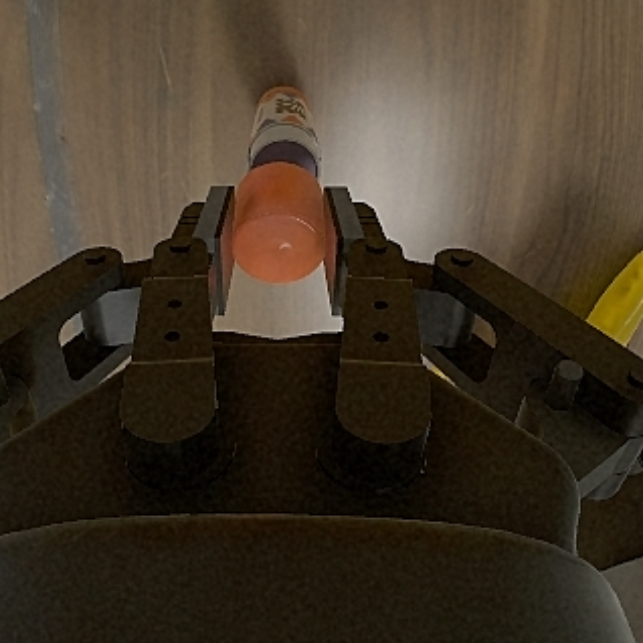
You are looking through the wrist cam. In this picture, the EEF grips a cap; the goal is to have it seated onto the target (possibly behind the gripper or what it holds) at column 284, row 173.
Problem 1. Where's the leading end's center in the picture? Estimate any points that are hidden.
(279,199)

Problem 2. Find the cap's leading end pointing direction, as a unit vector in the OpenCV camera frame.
[0.02, -0.55, 0.83]

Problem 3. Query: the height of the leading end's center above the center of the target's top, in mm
16.5

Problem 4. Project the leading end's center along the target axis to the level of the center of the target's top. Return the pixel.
(279,181)

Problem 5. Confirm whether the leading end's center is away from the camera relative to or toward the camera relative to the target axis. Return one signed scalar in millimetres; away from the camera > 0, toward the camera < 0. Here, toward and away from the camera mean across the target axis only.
+3.1

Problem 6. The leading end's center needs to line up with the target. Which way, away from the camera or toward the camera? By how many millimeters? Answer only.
3.1 mm toward

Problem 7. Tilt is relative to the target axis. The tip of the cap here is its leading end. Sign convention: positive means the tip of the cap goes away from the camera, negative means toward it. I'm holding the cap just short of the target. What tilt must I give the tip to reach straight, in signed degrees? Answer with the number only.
12

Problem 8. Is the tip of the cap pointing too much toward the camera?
Yes
